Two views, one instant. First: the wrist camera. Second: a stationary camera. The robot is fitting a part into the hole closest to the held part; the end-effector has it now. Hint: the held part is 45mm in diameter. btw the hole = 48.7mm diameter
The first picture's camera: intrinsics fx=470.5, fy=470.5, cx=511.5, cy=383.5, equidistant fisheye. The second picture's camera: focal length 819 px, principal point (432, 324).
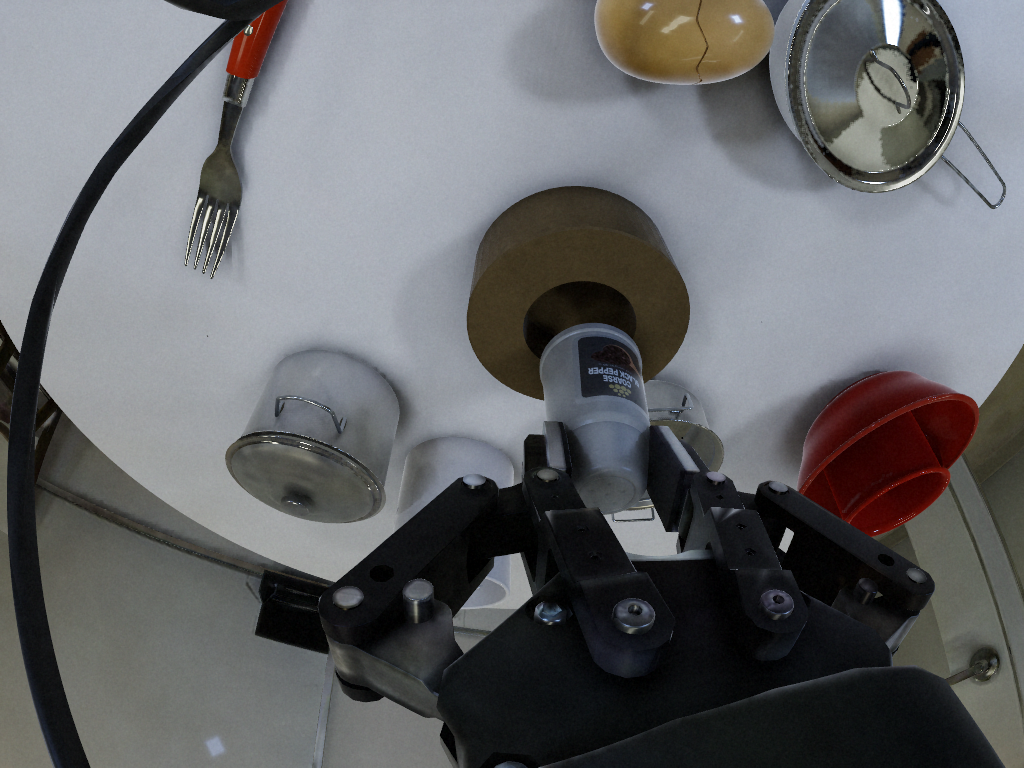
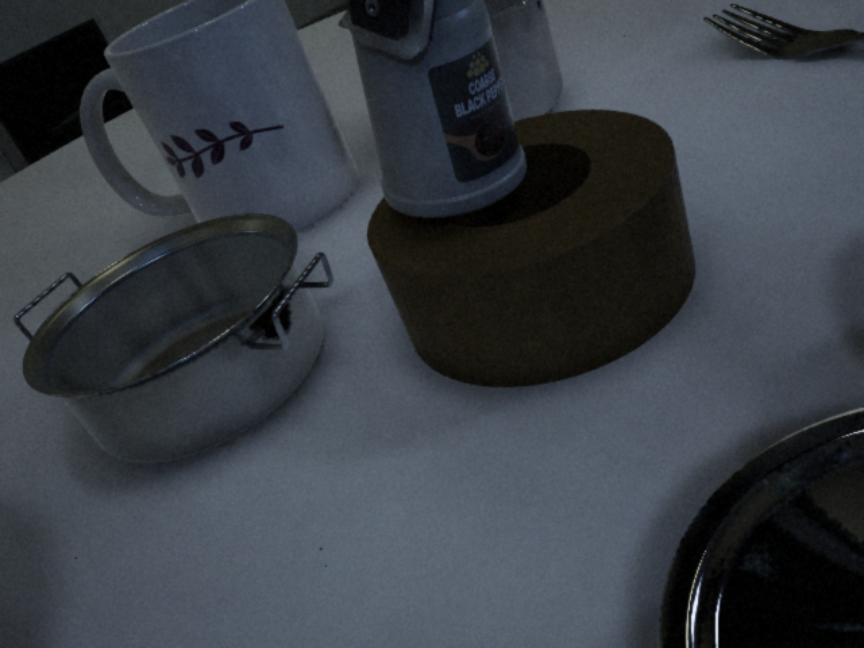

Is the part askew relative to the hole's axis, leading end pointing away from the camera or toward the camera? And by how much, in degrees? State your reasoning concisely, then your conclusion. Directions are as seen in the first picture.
If it were straight, the part would be seen about 44° from end-on
It's seen about 37° from end-on
Its tail end leans 44 - 37 = 7° toward the camera, so its leading end points away from the camera
=> Away, 7 degrees

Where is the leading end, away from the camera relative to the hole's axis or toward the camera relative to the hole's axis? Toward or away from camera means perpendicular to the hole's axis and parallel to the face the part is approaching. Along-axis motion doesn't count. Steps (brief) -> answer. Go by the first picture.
The first picture: leading end at (590, 364), hole at (580, 328)
The second picture: leading end at (455, 181), hole at (512, 182)
Let g be the gap along the axis, d the offset away from the first picture's camera, and s the offset to the right in the first picture
s ≈ 2.2 mm
In the first picture it looks 16.3 mm out along the axis: 0.64 g + 0.77 d - 0.01 s = 16.3
In the second picture it looks 6.0 mm out along the axis: 0.9 g + 0.13 d - 0.41 s = 6.0
Solving: g = 5.2 mm, d = 16.8 mm
=> Away
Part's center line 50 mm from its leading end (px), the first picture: (601, 447)
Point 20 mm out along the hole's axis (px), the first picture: (584, 360)
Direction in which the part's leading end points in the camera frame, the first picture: [0.05, -0.63, 0.78]
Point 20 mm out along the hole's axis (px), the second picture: (494, 124)
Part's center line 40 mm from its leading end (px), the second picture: (427, 56)
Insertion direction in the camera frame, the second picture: [0.33, 0.77, 0.54]
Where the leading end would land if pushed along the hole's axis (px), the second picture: (460, 196)
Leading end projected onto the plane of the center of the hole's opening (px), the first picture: (589, 356)
